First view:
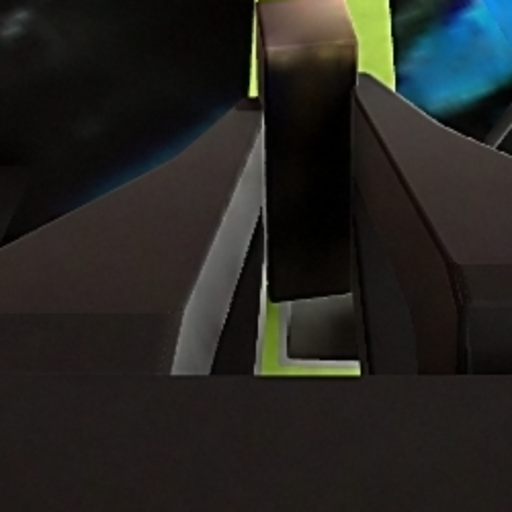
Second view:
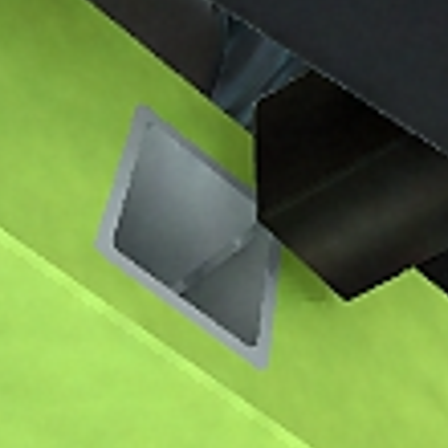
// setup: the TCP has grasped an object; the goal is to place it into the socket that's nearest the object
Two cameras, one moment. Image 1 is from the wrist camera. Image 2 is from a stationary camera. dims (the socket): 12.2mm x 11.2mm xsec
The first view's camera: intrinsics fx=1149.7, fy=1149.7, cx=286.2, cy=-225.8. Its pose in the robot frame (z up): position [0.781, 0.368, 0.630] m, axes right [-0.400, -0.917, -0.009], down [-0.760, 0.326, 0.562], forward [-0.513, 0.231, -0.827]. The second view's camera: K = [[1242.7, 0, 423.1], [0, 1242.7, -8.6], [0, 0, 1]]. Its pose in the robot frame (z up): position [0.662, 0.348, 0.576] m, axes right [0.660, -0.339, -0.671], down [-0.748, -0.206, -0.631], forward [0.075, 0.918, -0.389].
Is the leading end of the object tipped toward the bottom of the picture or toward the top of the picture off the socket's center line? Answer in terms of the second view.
Up
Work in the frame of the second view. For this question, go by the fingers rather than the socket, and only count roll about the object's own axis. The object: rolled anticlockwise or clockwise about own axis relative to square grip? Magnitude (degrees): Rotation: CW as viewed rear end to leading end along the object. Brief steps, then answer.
Across its leading end, its midline runs from (250,158) to (339,244)
Square in the fingers, that would run from (250,151) to (340,252)
So it's rolled about 8° anticlockwise
=> Anticlockwise, 8 degrees
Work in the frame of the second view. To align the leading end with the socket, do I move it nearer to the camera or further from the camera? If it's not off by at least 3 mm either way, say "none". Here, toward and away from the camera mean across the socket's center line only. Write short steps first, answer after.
The second view: leading end at (296,203), socket at (199,230)
The first view: leading end at (306,270), socket at (334,318)
Let g be the gap along the axis, d the offset away from the second view's camera, and s the offset downward in the second view
s ≈ 2.3 mm
In the second view it looks 5.9 mm out along the axis: 0.84 g + 0.54 d - 0.01 s = 5.9
In the first view it looks -4.1 mm across the axis (right is positive): -0.93 d + 0.38 s = -4.1
Solving: g = 3.6 mm, d = 5.3 mm
=> Nearer
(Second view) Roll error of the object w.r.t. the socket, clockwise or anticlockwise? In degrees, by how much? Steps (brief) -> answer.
Across its leading end, its midline runs from (250,158) to (339,244)
Matched to the socket, that would run from (250,150) to (340,252)
So it's rolled about 9° anticlockwise
=> Anticlockwise, 9 degrees
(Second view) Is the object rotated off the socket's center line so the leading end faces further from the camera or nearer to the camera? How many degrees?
Nearer, 6 degrees
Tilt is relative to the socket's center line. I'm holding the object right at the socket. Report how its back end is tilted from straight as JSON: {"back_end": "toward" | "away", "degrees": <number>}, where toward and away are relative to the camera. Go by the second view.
{"back_end": "away", "degrees": 6}
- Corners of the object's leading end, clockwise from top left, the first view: (260,245), (340,236), (354,295), (269,306)
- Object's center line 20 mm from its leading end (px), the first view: (305,152)
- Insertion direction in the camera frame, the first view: [-0.02, 0.83, 0.56]
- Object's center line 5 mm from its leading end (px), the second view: (361,167)
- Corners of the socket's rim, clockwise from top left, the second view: (147,118), (273,218), (256,352), (110,246)
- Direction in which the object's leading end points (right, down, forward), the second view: [-0.84, 0.49, 0.22]
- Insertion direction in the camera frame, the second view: [-0.74, 0.59, 0.31]
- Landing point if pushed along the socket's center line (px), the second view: (258,232)
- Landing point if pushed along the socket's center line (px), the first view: (305,285)
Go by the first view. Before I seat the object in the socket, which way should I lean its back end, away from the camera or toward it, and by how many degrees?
Toward the camera, by 10 degrees.
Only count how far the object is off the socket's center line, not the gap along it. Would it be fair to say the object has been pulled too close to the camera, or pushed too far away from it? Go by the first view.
pushed
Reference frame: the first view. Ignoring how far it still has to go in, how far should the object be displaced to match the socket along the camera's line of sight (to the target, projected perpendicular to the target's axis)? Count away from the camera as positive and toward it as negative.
-4.3 mm
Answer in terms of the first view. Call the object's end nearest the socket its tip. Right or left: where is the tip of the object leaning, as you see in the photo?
right
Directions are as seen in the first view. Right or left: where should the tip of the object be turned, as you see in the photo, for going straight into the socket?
left
